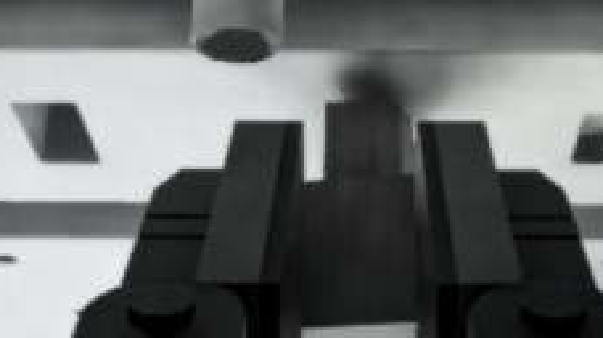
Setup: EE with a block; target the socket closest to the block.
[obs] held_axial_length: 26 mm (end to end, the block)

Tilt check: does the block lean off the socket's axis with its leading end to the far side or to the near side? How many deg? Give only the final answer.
Far side, 5°

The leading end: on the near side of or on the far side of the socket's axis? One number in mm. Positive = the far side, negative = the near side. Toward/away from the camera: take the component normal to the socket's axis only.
-9

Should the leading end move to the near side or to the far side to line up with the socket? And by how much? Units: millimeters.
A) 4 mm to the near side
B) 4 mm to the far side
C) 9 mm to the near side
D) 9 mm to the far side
D
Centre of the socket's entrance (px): [370, 136]
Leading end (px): [375, 133]
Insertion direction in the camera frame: [0.00, -0.86, 0.52]
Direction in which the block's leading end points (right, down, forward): [0.00, -0.81, 0.59]
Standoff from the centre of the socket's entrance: 3 mm
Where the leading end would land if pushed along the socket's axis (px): [375, 107]
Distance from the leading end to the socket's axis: 9 mm
